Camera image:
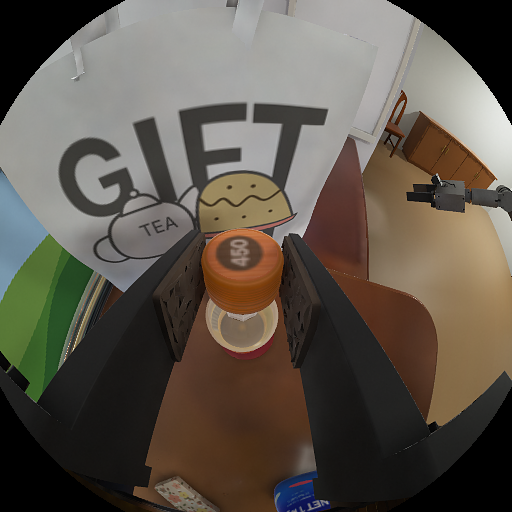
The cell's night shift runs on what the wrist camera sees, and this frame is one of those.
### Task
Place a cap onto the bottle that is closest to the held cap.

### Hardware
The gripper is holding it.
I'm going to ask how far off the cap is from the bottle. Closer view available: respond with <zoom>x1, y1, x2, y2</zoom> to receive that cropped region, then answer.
<zoom>180, 230, 320, 370</zoom>
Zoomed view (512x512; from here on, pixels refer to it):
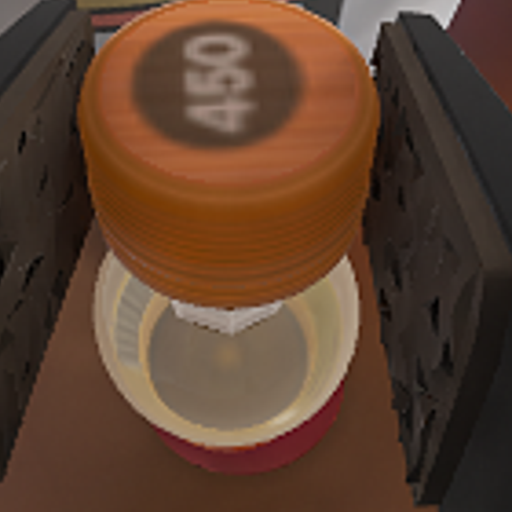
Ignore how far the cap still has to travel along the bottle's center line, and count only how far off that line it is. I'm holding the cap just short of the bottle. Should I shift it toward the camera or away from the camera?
I should shift it away from the camera.
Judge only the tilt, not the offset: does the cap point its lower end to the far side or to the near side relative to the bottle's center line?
near side
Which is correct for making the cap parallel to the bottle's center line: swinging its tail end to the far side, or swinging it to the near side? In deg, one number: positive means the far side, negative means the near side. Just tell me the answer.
-16
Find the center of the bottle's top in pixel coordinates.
(224, 244)
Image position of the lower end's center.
(229, 192)
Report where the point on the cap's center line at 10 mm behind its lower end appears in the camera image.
(229, 137)
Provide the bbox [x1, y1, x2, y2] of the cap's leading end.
[98, 95, 361, 311]
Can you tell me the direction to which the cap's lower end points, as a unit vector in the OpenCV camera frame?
[-0.05, 0.69, 0.72]
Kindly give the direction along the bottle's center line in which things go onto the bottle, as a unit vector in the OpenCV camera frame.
[-0.06, 0.47, 0.88]
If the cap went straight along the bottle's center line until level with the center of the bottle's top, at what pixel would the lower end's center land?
(229, 272)
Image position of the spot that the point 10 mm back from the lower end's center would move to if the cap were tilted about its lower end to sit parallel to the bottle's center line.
(229, 159)
